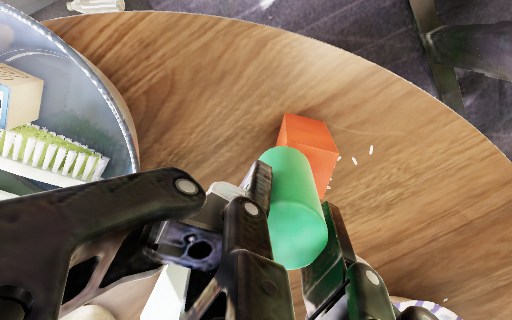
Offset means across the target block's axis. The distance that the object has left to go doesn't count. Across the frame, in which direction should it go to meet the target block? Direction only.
right

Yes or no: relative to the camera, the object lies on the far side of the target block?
No

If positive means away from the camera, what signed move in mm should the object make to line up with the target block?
+3.3 mm

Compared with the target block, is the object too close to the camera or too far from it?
Too close
